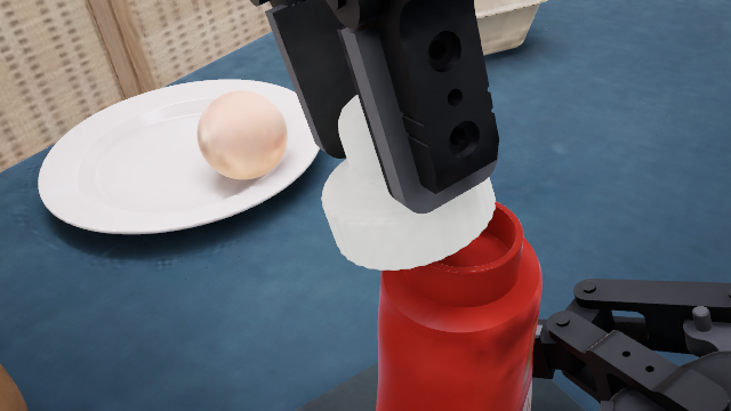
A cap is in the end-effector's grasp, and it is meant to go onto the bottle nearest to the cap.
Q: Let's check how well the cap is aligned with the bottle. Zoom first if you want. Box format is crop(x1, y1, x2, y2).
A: crop(230, 61, 580, 411)
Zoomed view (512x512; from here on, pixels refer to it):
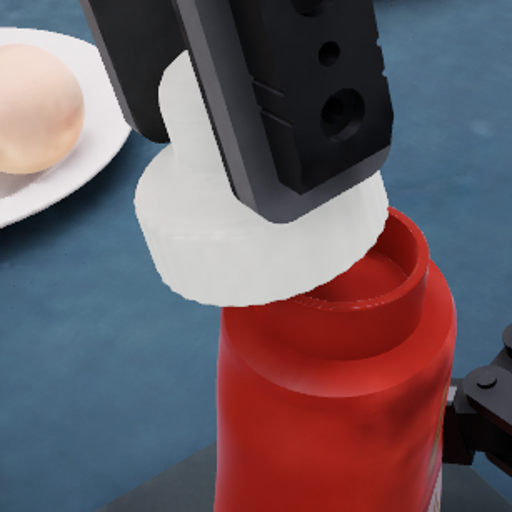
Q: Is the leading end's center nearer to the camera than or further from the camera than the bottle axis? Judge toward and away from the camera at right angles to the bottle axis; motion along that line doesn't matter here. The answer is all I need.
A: nearer
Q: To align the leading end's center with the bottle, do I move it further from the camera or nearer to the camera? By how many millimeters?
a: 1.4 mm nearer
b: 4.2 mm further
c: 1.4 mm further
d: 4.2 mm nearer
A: b
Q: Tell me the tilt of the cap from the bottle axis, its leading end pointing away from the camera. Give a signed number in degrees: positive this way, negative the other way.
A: -4
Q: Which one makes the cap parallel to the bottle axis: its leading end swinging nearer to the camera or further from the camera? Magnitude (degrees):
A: further, 4°
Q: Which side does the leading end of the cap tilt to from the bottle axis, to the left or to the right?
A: right
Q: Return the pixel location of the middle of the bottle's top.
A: (339, 247)
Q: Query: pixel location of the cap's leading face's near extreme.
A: (261, 306)
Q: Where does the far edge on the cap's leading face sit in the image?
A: (275, 166)
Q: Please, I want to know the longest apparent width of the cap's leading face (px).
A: 241 px
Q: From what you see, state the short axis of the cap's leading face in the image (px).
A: 131 px
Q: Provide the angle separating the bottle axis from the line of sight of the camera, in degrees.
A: 49°
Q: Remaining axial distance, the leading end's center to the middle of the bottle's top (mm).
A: 7.5 mm
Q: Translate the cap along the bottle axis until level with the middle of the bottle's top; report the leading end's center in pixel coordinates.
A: (270, 262)
